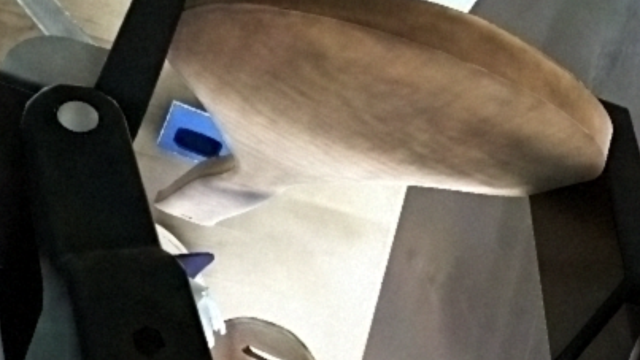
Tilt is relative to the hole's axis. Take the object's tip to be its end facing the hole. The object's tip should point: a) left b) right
b

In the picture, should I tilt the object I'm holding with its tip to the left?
No

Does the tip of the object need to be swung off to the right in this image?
Yes.

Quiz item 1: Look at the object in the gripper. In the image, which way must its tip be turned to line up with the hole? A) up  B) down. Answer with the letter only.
A

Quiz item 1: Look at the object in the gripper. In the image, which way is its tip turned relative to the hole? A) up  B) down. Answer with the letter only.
B

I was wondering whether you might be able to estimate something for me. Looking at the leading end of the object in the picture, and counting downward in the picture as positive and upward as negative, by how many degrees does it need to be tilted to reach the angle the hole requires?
-11.9°

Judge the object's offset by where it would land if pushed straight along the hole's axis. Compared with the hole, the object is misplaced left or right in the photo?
Left

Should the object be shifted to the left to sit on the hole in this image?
No

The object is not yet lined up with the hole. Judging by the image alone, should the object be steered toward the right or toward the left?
Toward the right

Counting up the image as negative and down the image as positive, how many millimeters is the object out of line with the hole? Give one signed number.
+6.2 mm
